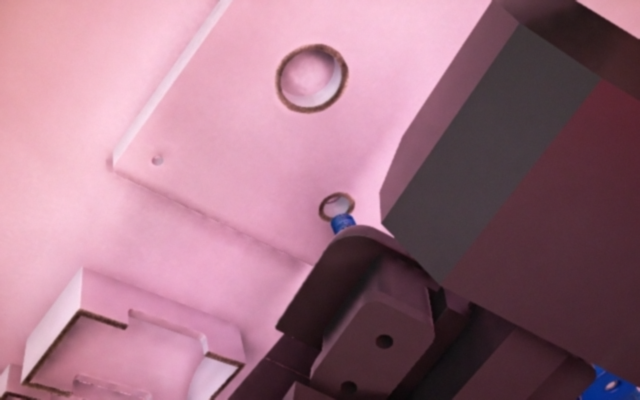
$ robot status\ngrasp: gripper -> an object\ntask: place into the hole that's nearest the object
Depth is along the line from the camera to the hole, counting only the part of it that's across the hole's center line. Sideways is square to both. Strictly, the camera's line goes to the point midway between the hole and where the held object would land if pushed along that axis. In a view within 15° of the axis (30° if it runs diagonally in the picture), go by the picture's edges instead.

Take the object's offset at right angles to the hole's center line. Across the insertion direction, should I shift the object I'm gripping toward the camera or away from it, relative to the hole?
I should shift it toward the camera.
